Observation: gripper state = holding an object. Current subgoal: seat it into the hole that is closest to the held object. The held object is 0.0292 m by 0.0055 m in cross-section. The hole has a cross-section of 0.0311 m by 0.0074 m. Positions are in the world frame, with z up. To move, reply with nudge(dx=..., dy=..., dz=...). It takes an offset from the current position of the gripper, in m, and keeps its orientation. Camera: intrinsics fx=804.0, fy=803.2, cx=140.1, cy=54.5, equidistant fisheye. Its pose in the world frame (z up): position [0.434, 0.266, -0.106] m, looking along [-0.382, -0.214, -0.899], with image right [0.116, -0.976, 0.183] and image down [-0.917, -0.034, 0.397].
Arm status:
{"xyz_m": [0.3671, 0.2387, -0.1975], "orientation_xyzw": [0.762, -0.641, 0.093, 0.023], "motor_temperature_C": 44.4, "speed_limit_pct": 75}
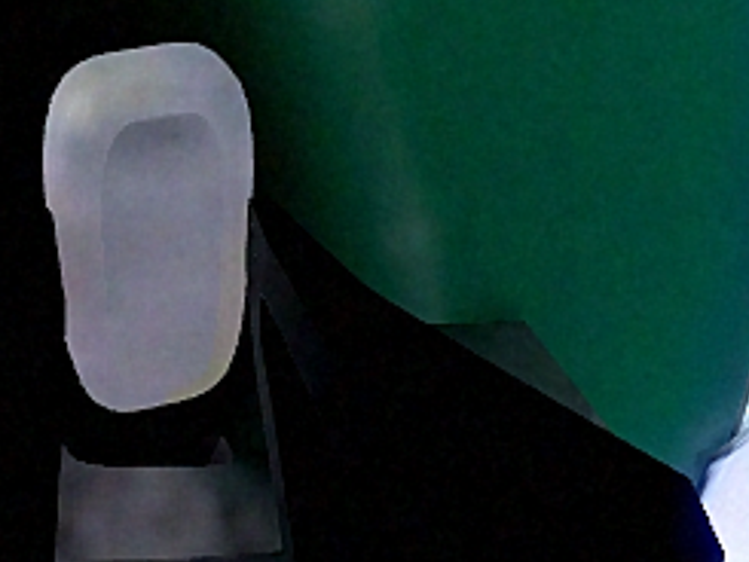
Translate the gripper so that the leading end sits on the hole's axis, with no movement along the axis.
nudge(dx=0.0001, dy=0.0005, dz=0.0059)
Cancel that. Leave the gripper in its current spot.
nudge(dx=0.0000, dy=0.0000, dz=0.0000)
